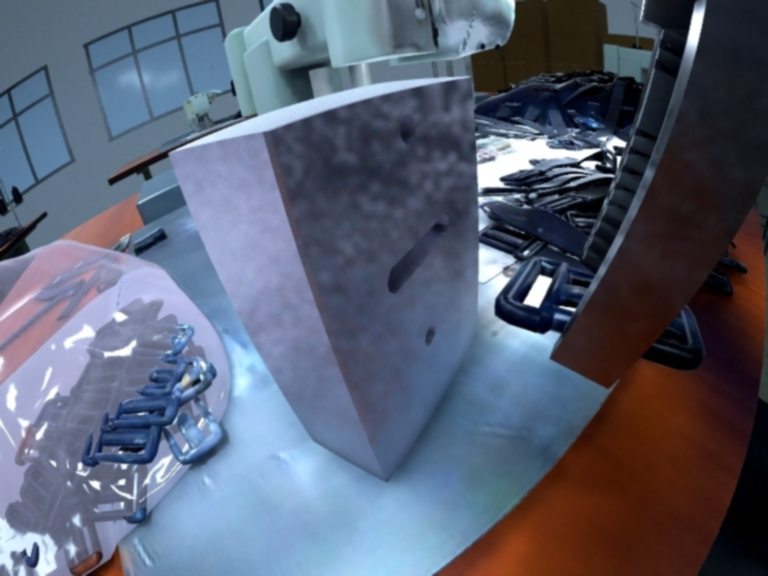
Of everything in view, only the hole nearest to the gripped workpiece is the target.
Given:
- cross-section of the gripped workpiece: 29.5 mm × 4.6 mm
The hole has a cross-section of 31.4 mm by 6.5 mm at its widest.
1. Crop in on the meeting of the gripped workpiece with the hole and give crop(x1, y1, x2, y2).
crop(320, 130, 760, 570)
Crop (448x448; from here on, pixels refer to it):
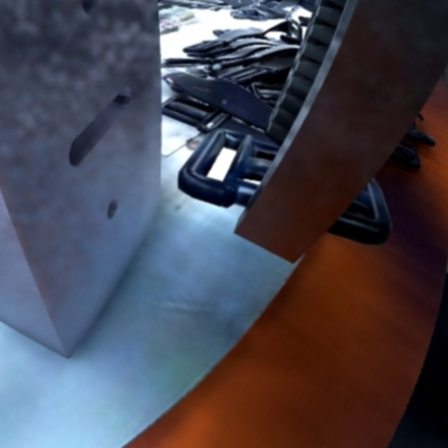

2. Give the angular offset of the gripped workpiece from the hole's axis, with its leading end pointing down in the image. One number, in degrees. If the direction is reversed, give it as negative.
-2

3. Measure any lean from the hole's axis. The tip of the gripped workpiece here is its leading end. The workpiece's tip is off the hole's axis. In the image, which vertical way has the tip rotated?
Up

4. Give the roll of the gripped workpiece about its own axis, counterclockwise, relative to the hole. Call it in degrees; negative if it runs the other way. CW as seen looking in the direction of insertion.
-11
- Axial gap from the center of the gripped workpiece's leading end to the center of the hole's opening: 22.0 mm
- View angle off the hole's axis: 65°
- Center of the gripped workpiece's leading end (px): (193, 153)

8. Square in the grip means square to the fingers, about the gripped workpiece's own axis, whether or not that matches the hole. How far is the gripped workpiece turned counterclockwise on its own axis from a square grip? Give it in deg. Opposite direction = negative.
-12
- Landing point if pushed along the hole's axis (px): (102, 134)
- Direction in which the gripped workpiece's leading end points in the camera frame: [-0.81, -0.26, 0.53]
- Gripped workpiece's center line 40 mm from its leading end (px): (370, 206)

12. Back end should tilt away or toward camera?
away

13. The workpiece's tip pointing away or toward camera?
away
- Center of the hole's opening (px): (104, 121)
